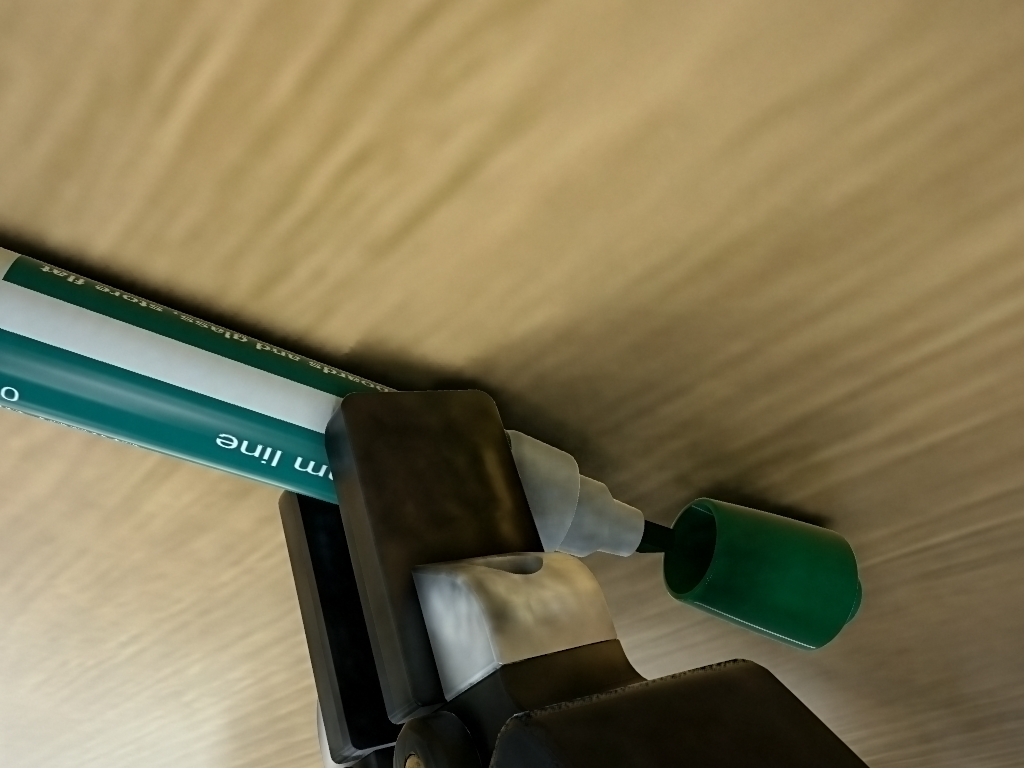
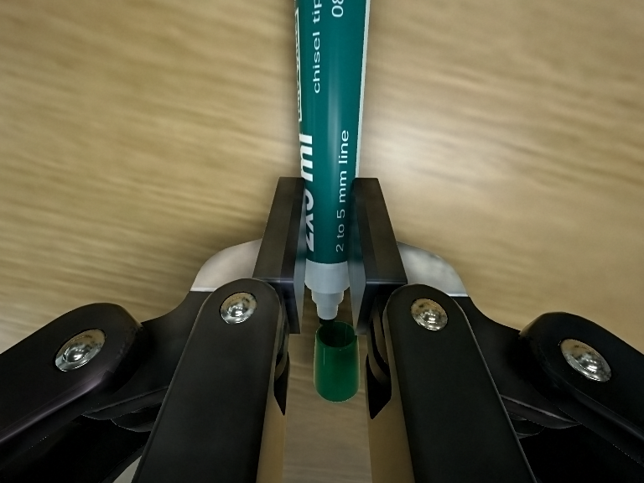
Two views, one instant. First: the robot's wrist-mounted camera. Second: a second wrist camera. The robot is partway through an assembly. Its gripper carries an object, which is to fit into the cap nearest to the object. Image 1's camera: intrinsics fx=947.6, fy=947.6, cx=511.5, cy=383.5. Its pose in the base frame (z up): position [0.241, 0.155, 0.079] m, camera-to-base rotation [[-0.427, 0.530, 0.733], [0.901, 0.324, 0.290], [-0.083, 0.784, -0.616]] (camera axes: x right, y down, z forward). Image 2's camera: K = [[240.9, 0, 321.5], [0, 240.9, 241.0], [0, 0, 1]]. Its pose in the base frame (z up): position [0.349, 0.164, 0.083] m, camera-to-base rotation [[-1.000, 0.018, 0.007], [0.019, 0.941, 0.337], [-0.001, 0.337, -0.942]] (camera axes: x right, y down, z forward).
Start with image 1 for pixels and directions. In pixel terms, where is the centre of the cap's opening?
(689, 548)
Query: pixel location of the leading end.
(668, 542)
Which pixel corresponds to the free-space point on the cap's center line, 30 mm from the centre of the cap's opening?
(505, 488)
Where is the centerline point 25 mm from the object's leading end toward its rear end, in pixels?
(520, 493)
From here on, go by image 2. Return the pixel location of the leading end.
(329, 327)
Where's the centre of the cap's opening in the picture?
(336, 333)
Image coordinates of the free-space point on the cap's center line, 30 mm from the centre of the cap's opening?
(336, 260)
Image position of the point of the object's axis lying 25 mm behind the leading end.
(330, 267)
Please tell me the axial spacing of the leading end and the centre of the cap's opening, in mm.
1.9
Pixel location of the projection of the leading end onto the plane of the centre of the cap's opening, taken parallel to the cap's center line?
(329, 331)
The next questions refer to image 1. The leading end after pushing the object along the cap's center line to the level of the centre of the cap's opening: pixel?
(679, 546)
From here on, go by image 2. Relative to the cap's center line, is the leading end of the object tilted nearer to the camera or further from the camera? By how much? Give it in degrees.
1 deg further
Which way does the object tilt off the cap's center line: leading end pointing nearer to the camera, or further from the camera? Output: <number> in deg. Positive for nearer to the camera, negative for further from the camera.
-1
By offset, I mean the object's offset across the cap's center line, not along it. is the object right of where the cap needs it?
no
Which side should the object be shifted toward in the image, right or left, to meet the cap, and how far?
Right, 2.6 mm
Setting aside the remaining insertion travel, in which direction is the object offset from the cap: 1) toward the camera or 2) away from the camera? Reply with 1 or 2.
2
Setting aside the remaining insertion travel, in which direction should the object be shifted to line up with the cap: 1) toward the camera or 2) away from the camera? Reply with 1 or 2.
1
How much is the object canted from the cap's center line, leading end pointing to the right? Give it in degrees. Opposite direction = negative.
-1
